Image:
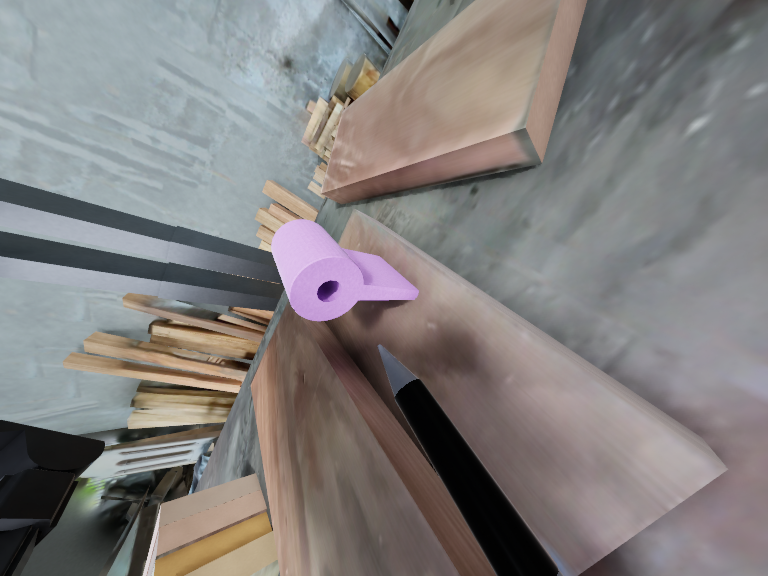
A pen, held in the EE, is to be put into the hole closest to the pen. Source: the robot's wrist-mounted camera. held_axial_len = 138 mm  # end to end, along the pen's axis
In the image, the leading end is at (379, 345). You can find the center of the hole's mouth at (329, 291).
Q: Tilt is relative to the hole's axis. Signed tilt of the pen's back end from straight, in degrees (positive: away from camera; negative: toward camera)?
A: +3°

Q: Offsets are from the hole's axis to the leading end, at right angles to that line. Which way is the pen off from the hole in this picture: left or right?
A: right

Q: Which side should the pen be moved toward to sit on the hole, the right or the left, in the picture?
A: left

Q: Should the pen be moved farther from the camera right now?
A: No
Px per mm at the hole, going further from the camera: 2.3
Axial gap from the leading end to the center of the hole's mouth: 29 mm
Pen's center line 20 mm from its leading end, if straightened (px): (425, 412)
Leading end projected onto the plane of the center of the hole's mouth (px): (340, 290)
